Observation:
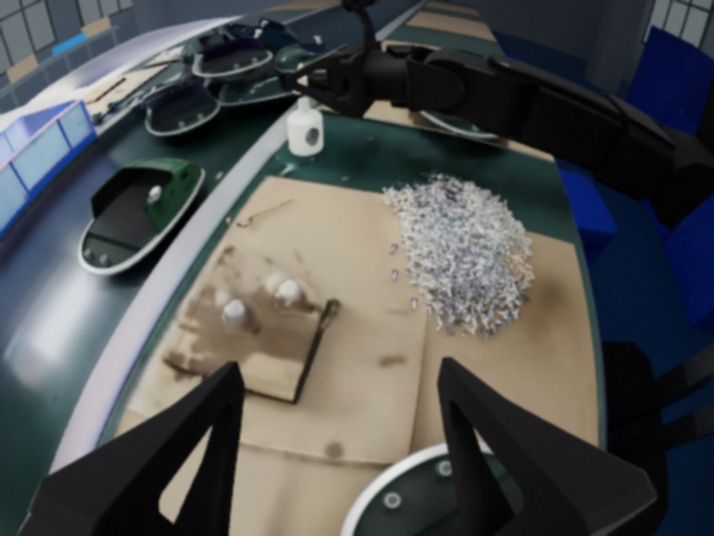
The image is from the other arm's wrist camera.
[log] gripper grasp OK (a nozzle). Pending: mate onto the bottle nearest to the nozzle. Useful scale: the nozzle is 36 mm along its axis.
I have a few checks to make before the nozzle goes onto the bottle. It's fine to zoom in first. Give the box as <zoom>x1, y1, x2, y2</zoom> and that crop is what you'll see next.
<zoom>230, 40, 370, 180</zoom>
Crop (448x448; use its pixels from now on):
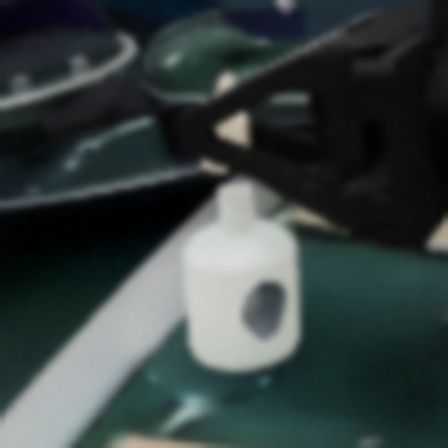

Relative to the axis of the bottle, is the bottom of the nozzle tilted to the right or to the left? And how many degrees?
2 degrees left

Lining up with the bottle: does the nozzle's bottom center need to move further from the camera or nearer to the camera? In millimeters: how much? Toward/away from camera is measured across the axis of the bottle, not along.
Hard to tell from this view: probably between 8.0 mm nearer and 11.0 mm further. A closer look or another angle would help.

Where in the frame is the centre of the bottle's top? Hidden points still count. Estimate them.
(235, 189)

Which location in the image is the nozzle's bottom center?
(225, 163)

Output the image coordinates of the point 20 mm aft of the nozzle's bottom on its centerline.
(224, 115)

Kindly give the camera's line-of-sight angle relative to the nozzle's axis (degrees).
67

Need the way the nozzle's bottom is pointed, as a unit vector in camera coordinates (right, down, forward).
[-0.06, 0.59, 0.80]

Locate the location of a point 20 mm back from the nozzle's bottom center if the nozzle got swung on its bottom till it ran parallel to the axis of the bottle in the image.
(221, 115)

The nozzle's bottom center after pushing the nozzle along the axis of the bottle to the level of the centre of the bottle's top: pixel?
(227, 191)
